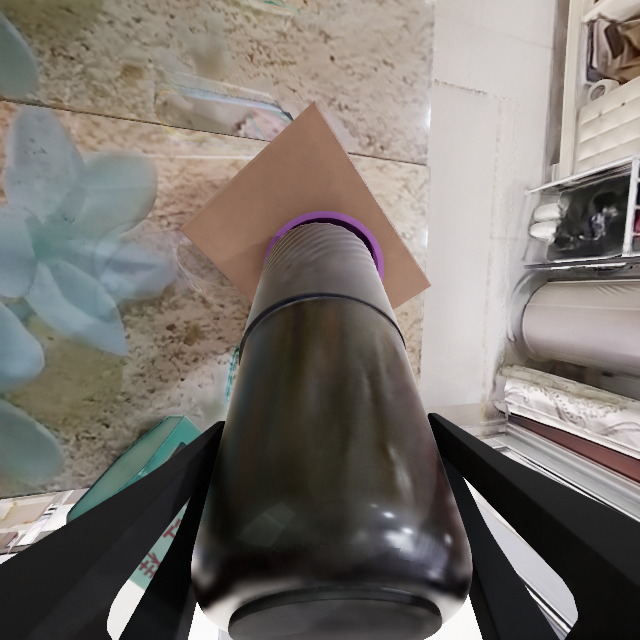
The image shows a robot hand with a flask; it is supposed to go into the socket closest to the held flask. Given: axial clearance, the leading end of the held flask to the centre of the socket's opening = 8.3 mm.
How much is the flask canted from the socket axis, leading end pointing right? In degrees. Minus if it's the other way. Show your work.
Leading end at x=319, y=278
50 mm back along its center line: x=320, y=315
If it were straight, that would be at x=320, y=310
The difference has a component of 0.4 px left
At about 1.73 px/mm, that's 0.4 / 1.73 = 0.2 mm
Its tail end leans asin(0.2 / 50) = 0° that way
Answer: 0
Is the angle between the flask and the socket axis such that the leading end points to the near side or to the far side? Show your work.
If it were straight, the flask would be seen about 21° from end-on
It's seen about 25° from end-on
Its tail end leans 25 - 21 = 4° to the far side, so its leading end points to the near side
Answer: Near side
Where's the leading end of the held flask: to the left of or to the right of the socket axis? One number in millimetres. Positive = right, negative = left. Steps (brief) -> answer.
Leading end at x=319, y=278, socket at x=323, y=273
Gap along the axis ≈ 8.3 mm
Pushed straight in, it lands at x=319, y=274
Its miss has a component of 4.8 px left
Scale that way ≈ 1.34 px/mm
Offset = 4.8 / 1.34 = 3.6 mm
Answer: -3.6
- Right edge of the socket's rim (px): x=378, y=270
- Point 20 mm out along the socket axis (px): x=324, y=284
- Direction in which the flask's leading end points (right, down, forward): [-0.02, -0.55, 0.84]
